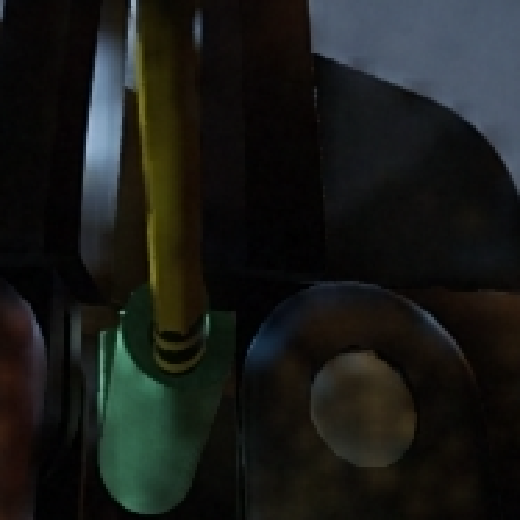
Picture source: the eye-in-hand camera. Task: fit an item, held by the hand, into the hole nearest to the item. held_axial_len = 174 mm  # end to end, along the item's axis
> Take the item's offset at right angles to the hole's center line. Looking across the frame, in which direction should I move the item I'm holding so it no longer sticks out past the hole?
To the left.

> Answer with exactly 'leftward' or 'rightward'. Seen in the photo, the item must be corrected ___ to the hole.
leftward

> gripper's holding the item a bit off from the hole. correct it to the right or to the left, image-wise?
to the left

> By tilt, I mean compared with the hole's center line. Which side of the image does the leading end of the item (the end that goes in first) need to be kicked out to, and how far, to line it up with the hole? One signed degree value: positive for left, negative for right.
7.7°

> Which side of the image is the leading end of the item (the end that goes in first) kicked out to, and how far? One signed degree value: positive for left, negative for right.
-7.7°

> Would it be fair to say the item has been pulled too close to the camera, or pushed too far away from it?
pulled

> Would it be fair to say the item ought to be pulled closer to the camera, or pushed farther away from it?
pushed
